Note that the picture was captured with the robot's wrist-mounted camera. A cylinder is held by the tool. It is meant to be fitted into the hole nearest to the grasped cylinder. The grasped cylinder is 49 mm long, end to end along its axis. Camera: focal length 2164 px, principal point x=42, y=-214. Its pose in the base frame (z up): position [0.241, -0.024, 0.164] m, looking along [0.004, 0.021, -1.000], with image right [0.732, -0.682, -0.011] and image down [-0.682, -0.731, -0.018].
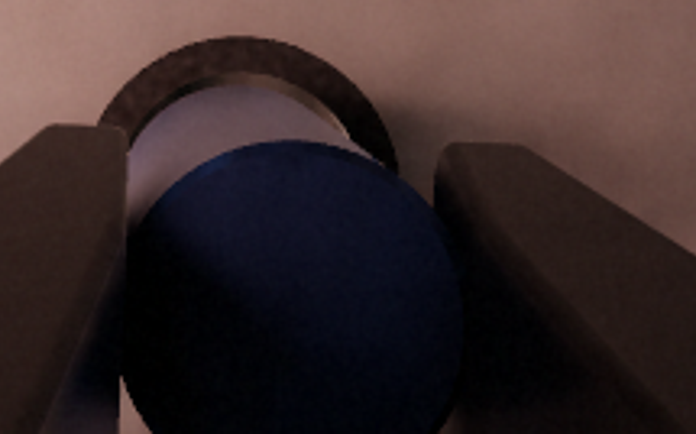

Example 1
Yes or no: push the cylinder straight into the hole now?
No. Swing the cylinder's tail end 4° toward the bottom of the picture, pivoting on its leading end. Then slide it straight in.
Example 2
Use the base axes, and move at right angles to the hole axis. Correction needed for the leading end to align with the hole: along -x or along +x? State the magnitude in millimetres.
0.3 mm +x
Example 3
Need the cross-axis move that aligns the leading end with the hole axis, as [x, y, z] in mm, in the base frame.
[0.3, -0.4, 0.0]
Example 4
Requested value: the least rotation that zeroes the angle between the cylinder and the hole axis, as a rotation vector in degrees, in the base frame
[4, -2, 0]
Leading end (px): x=237, y=204
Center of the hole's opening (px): x=240, y=198
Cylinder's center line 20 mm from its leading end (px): x=256, y=241
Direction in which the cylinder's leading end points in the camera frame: [0.04, 0.09, 1.00]
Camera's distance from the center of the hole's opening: 15.1 cm
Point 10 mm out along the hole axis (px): x=252, y=225
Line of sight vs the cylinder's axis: 7°
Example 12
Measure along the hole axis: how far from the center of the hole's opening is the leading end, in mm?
Can't tell exactly when looking along the axis: roughly 0 to 13 mm. A side view would help.
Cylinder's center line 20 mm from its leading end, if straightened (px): x=264, y=265
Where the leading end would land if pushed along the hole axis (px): x=233, y=196
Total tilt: 4°
